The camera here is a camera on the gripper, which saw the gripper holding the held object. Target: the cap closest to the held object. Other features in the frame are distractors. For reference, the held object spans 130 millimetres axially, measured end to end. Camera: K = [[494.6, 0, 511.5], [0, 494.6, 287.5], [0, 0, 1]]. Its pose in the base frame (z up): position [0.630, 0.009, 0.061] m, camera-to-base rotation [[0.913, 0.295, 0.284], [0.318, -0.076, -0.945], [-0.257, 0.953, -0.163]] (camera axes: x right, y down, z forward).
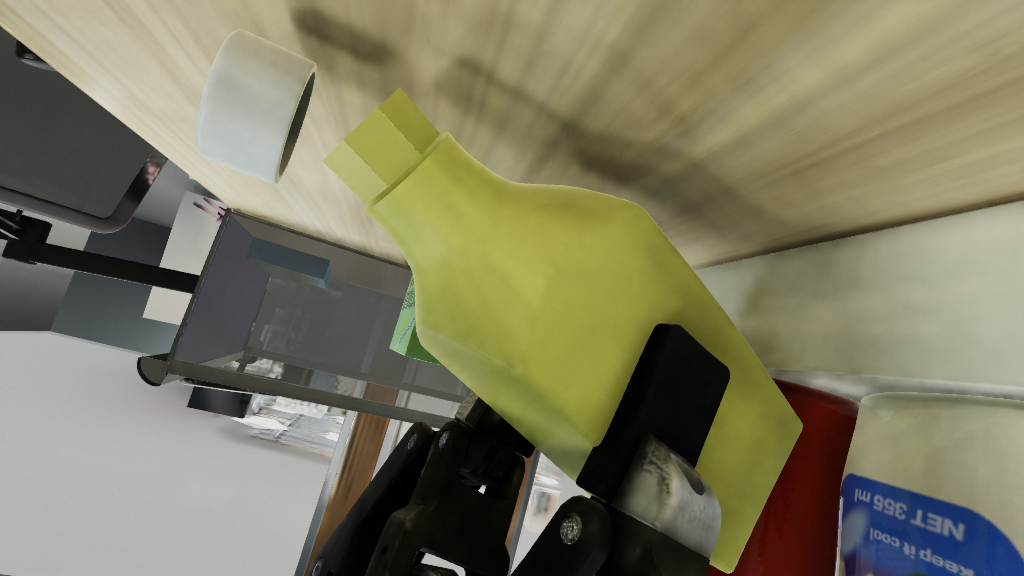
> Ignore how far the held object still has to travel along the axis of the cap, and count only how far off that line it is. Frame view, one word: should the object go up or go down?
down
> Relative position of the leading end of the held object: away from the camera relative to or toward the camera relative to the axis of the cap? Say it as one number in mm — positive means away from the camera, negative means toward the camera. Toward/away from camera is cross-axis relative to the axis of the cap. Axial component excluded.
-12.1
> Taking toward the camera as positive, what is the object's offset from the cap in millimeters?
12.1 mm
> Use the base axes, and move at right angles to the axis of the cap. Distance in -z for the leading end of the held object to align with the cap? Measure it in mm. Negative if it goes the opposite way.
-0.8
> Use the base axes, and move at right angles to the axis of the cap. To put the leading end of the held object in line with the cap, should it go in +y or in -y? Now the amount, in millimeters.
-y, 13.2 mm
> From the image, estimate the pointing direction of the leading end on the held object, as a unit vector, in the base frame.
[-0.89, 0.21, -0.41]
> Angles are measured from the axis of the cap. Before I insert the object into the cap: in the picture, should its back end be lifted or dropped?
Lifted
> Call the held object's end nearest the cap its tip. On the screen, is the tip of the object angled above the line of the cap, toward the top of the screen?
Yes
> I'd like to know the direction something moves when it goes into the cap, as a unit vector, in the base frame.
[-1.00, 0.10, 0.00]
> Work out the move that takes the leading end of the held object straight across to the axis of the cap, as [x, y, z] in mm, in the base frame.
[-1.3, -13.2, 0.8]
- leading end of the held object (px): (360, 123)
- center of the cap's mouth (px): (296, 125)
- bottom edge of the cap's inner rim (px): (279, 177)
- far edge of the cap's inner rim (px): (301, 126)
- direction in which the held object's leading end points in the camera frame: [-0.64, -0.67, -0.38]
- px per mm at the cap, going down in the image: 4.8
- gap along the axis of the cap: 11.9 mm
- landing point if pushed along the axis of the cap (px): (298, 97)
